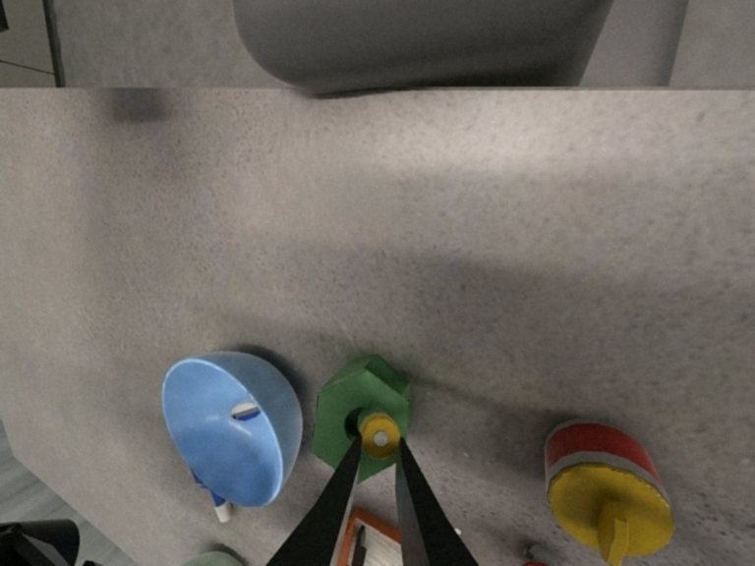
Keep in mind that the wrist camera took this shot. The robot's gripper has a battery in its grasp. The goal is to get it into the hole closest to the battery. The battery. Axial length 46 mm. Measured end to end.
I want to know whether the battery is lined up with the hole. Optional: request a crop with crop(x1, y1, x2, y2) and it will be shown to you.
crop(300, 370, 410, 480)
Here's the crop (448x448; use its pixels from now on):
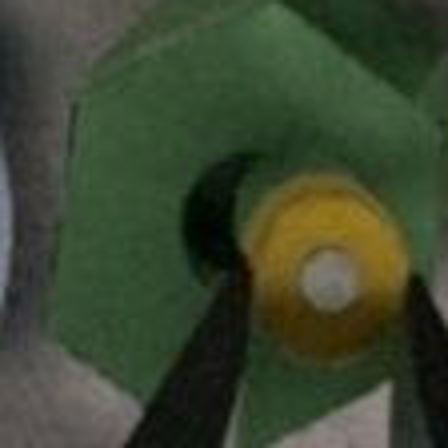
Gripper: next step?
Swing the battery's tail end 2.2° to the right and 2.4° toward the bottom of the picture, pivoting on its leading end. Shift the battery 6 mm to the left and 3 mm toward the bottom of the picture. Then guide it straight in.
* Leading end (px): [295, 210]
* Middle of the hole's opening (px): [251, 226]
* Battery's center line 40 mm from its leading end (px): [325, 268]
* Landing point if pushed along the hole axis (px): [291, 203]
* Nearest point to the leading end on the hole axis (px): [254, 233]
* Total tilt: 3.3°
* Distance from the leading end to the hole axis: 6 mm
